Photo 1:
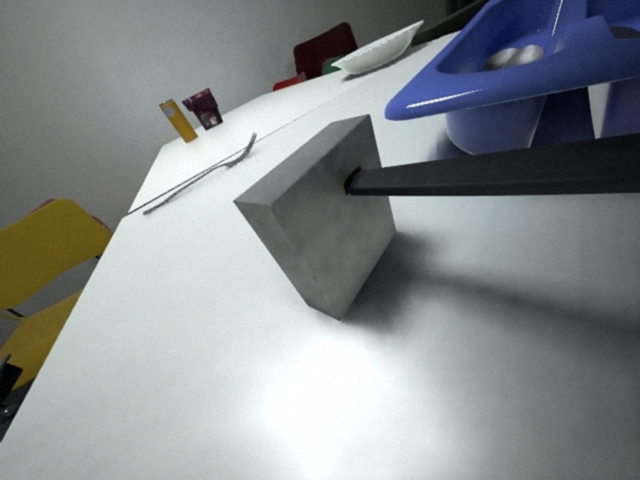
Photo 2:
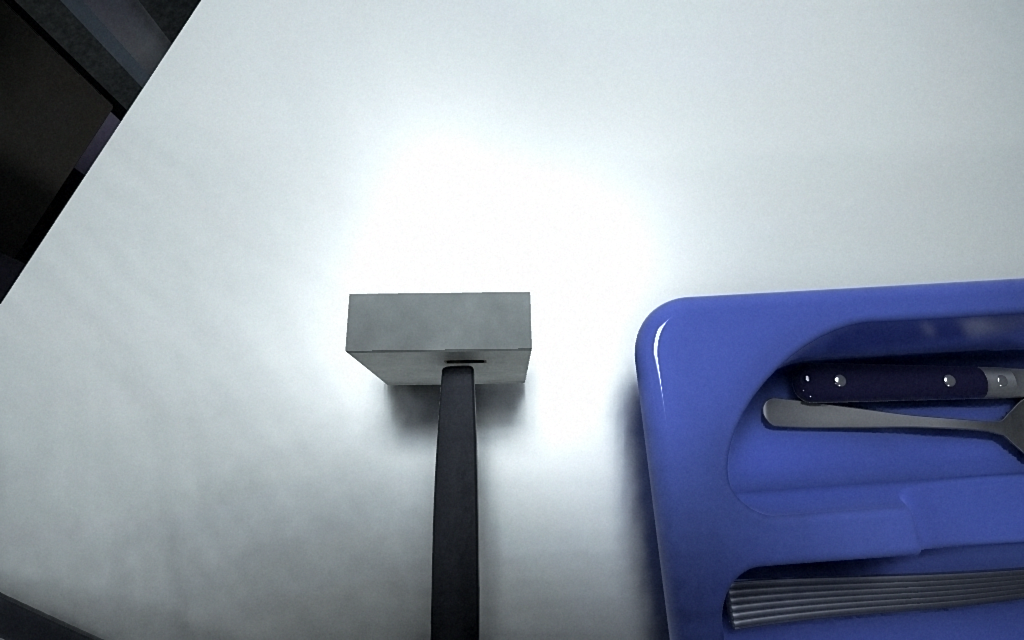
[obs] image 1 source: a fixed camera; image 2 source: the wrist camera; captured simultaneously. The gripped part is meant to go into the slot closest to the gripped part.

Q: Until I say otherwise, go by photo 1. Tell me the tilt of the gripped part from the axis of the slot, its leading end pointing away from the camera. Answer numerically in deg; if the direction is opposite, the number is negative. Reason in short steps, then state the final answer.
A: If it were straight, the gripped part would be seen about 56° from end-on
It's seen about 54° from end-on
Its back end leans 56 - 54 = 2° nearer to the camera, so its leading end points further from the camera
=> 2
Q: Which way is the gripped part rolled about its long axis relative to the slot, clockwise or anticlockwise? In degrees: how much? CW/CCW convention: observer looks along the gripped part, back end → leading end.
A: 5° anticlockwise
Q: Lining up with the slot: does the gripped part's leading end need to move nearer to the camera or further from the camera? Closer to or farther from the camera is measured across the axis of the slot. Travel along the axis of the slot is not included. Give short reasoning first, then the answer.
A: Photo 1: leading end at [353, 182], slot at [353, 179]
Photo 2: leading end at [458, 365], slot at [465, 361]
Let g be the gap along the axis, d the offset away from photo 1's camera, and s the offset downward in photo 1
s ≈ 1.0 mm
In photo 1 it looks 0.0 mm out along the axis: 0.83 g + 0.56 d = 0.0
In photo 2 it looks -2.2 mm across the axis (right is positive): 0.88 d - 0.47 s = -2.2
Solving: g = 1.3 mm, d = -2.0 mm
=> Further
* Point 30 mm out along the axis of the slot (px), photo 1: [450, 178]
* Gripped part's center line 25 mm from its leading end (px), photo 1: [431, 176]
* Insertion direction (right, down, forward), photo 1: [-0.74, -0.16, 0.65]
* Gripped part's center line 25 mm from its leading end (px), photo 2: [456, 449]
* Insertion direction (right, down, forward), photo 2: [-0.02, -0.96, 0.28]
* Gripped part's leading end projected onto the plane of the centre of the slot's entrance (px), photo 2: [458, 361]
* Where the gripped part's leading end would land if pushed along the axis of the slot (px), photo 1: [349, 182]
